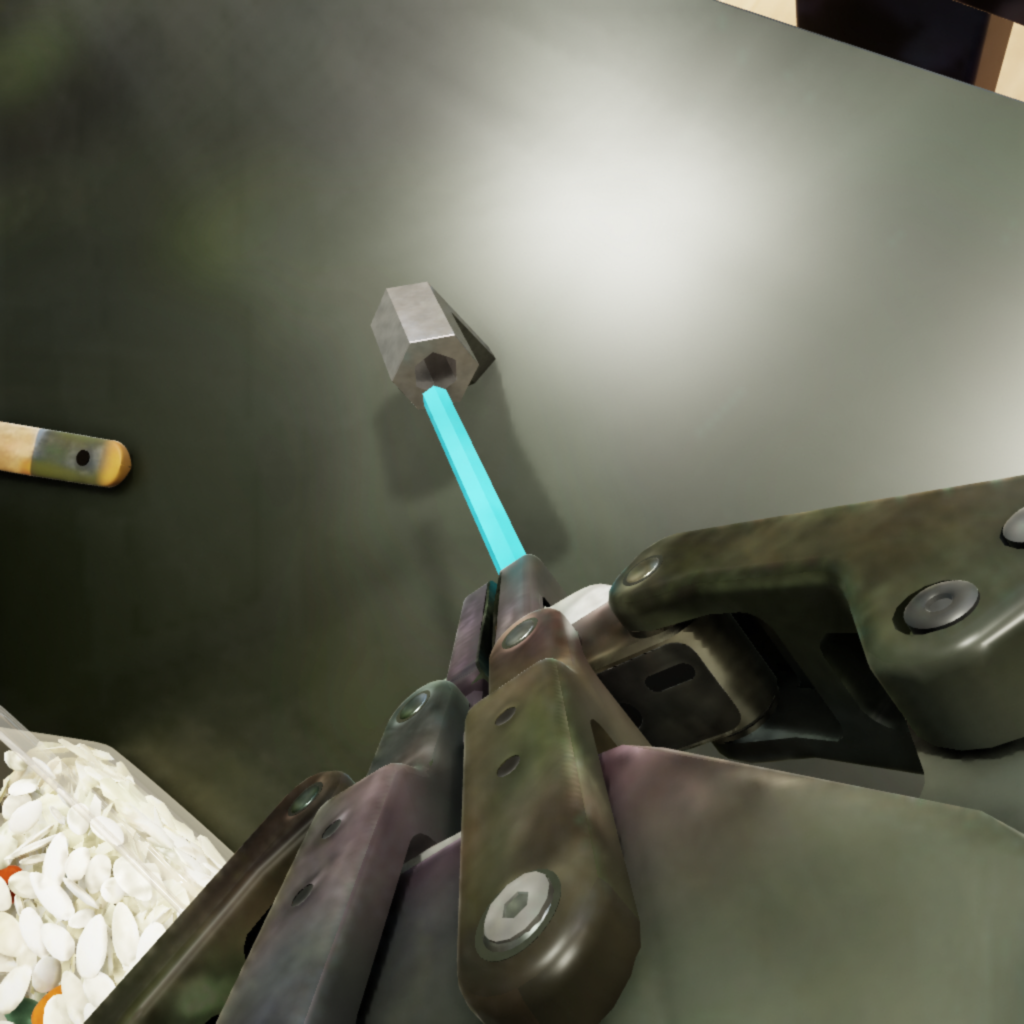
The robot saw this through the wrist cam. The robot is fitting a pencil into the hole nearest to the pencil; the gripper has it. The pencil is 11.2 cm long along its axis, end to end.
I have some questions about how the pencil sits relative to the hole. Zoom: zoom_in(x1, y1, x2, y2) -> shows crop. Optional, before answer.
zoom_in(300, 300, 490, 490)
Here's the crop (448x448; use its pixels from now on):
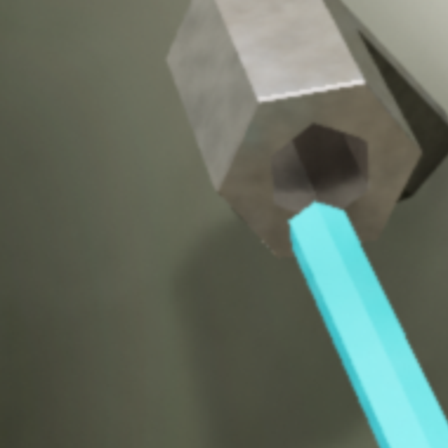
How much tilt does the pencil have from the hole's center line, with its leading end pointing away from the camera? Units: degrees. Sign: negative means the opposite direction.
1
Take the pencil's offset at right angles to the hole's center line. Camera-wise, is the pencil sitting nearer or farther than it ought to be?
nearer
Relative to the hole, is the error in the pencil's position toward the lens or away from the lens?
Toward the lens
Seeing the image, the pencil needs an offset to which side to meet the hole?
The right
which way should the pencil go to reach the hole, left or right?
right
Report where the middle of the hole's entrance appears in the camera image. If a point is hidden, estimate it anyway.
(320, 172)
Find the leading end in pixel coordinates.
(318, 229)
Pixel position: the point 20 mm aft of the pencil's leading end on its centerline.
(359, 326)
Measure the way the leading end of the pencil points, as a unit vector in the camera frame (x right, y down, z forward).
[-0.28, -0.61, 0.74]
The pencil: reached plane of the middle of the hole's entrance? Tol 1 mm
No
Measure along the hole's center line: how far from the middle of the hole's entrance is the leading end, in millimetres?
17.8 mm
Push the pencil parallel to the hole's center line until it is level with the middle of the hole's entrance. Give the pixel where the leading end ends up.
(284, 152)
